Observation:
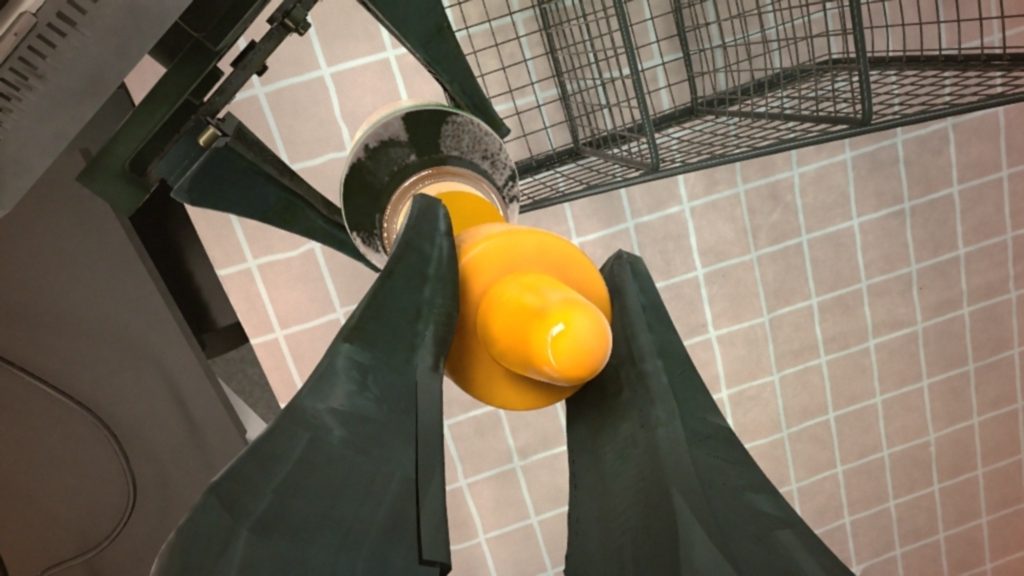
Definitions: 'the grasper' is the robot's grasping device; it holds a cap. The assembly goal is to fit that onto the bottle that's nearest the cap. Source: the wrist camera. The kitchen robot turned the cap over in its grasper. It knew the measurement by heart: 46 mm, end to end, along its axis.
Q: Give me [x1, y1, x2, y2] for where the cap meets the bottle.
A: [260, 150, 650, 540]
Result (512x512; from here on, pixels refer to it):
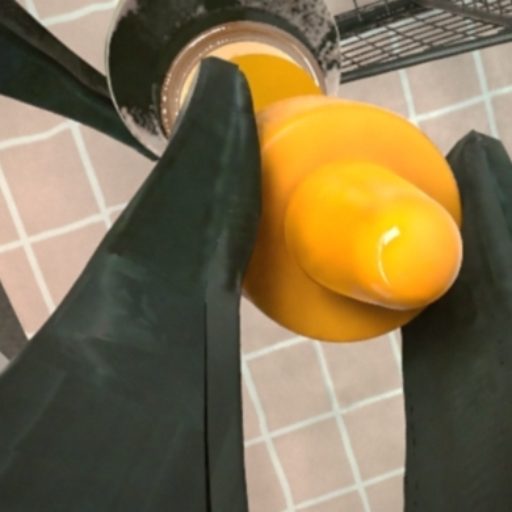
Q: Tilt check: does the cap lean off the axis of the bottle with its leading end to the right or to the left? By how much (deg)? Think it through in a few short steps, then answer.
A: Leading end at (314, 208)
30 mm back along its center line: (372, 237)
If it were straight, that would be at (357, 285)
The difference has a component of 14.7 px to the right
At about 8.76 px/mm, that's 14.7 / 8.76 = 1.7 mm
Its back end leans asin(1.7 / 30) = 3° that way, so its leading end points to the left
=> left, 3°
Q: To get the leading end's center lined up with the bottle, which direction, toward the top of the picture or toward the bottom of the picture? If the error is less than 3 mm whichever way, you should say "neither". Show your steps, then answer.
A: Leading end at (314, 208), bottle at (257, 127)
Gap along the axis ≈ 33.9 mm
Pushed straight on, it lands at (282, 151)
Its miss has a component of 25.6 px toward the bottom of the picture
Scale that way ≈ 5.64 px/mm
Offset = 25.6 / 5.64 = 4.5 mm
=> up
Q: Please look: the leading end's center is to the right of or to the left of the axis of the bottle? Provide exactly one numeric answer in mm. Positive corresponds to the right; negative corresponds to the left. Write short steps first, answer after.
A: Leading end at (314, 208), bottle at (257, 127)
Gap along the axis ≈ 33.9 mm
Pushed straight on, it lands at (282, 151)
Its miss has a component of 24.7 px to the right
Scale that way ≈ 5.75 px/mm
Offset = 24.7 / 5.75 = 4.3 mm
=> 4.3
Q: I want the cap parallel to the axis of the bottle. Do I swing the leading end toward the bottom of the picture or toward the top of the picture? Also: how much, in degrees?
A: up, 10°
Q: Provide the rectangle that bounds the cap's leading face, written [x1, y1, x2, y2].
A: [201, 95, 421, 318]
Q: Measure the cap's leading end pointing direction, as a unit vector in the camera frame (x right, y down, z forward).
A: [-0.23, -0.08, 0.97]
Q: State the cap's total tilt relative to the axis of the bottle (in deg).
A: 11°
